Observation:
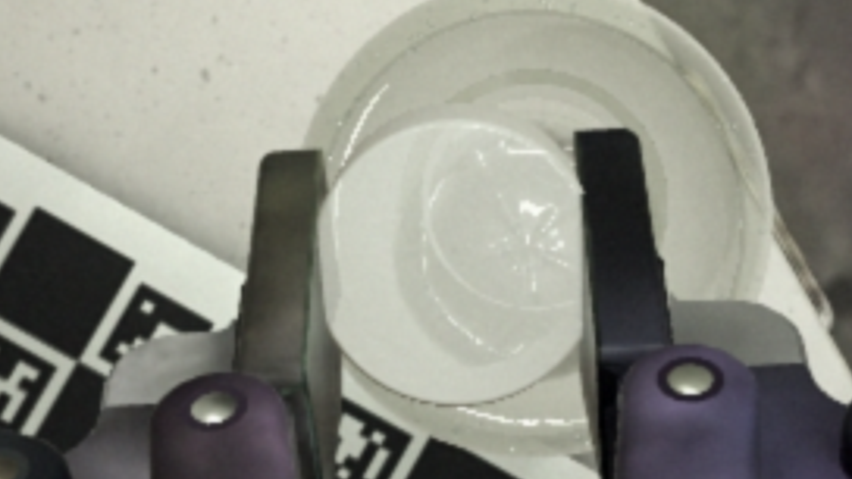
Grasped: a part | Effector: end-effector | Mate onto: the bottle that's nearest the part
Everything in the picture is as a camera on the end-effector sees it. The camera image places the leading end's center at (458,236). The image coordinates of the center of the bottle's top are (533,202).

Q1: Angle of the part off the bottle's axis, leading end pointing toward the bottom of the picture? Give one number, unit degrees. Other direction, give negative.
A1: -11.1
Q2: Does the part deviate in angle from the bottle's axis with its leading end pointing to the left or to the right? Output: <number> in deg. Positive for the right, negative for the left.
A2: -1.3
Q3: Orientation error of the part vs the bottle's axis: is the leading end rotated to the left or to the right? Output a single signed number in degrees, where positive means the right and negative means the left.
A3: -1.3
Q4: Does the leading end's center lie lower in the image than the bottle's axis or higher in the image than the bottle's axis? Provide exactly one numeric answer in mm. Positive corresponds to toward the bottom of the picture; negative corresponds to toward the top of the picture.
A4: 5
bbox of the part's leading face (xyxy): [323, 101, 593, 368]
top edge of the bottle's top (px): (533,67)
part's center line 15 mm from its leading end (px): (456,261)
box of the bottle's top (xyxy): [398, 68, 668, 337]
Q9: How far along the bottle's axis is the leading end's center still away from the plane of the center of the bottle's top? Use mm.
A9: Can't tell exactly when looking along the axis: probably 21 to 45 mm. A side view would settle it.
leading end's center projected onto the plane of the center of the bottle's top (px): (464,241)
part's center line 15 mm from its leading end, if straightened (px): (453,232)
